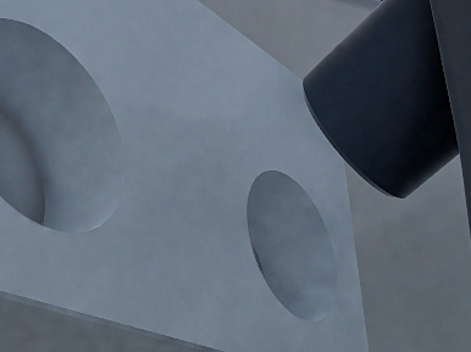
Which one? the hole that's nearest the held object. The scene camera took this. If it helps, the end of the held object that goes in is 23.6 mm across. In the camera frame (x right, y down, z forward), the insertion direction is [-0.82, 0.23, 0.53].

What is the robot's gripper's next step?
Swing the held object's back end 19° down in the image and 7° closer to the camera, pivoting on its leading end. Shift the held object 11.7 mm down in the image and 5.0 mm closer to the camera. Then guide it straight in.
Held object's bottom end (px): (353, 140)
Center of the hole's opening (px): (294, 245)
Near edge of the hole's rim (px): (257, 263)
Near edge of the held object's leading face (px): (328, 143)
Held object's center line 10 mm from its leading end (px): (404, 95)
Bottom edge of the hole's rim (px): (322, 318)
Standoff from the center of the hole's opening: 13.3 mm
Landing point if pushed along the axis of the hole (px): (282, 170)
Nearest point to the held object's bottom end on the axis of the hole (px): (368, 218)
